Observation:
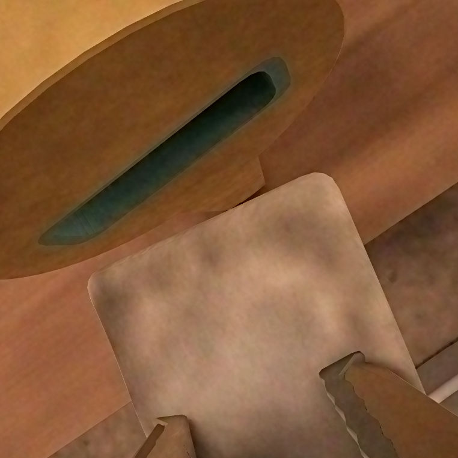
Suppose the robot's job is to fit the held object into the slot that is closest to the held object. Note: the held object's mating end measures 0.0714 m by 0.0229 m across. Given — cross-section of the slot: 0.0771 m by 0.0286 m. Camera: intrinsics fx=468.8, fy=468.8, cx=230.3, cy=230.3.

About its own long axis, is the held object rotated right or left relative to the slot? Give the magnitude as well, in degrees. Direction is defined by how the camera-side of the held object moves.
Left, 2°

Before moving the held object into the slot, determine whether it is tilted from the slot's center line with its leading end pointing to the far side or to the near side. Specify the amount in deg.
Near side, 4°

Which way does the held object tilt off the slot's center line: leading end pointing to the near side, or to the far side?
Near side

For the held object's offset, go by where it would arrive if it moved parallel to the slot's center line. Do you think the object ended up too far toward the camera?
Yes

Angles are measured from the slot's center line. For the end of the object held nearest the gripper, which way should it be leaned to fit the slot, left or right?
right

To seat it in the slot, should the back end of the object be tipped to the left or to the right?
right
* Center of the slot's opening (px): [166, 162]
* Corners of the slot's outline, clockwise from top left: [42, 235], [264, 63], [279, 96], [94, 236]
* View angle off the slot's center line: 70°
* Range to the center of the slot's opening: 14.2 cm
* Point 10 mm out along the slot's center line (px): [184, 189]
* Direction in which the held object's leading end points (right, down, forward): [-0.38, -0.92, 0.09]
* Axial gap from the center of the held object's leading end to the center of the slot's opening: 23.6 mm
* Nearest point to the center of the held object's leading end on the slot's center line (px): [209, 227]
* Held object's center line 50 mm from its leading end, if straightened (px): [311, 385]
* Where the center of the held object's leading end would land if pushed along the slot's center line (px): [157, 152]
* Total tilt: 11°
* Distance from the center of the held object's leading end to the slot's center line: 10.9 mm
